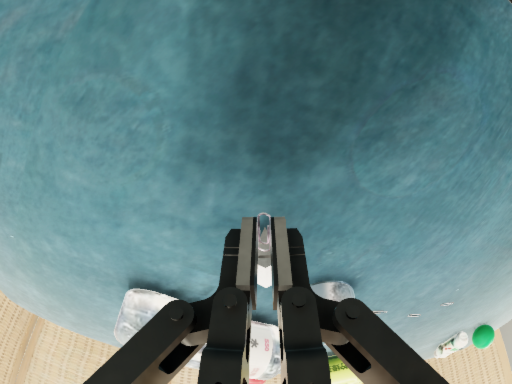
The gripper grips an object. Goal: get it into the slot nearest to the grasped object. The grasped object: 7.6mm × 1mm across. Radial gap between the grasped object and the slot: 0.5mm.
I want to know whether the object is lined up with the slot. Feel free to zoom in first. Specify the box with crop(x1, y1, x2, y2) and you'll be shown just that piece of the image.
crop(230, 200, 330, 300)
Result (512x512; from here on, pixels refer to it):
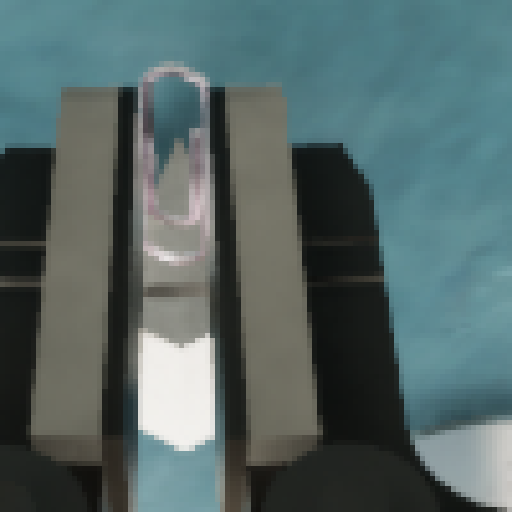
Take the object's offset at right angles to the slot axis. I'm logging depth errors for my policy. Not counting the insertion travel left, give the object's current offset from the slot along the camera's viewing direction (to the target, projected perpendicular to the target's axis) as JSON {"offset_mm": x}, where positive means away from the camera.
{"offset_mm": -6.7}
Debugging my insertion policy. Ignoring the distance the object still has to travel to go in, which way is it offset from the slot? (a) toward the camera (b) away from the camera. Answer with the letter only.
a
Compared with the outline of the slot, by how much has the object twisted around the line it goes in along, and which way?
Clockwise, 13°.
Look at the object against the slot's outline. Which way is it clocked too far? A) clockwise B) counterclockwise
A
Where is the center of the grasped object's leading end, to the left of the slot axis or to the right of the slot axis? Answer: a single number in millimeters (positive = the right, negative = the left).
-0.5
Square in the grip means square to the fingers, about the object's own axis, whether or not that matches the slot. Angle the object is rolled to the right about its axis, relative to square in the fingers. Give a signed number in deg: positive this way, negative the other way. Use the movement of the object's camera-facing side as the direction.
-13
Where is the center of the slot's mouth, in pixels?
(181, 290)
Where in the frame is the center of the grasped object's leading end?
(174, 261)
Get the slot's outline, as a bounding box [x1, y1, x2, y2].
[143, 282, 218, 298]
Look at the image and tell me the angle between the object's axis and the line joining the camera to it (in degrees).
36°
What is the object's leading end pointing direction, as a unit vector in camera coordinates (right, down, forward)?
[0.04, 0.76, 0.65]
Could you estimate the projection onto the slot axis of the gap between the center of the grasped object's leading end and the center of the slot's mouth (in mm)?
14.8 mm
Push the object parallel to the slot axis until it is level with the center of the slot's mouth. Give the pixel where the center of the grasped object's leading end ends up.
(178, 339)
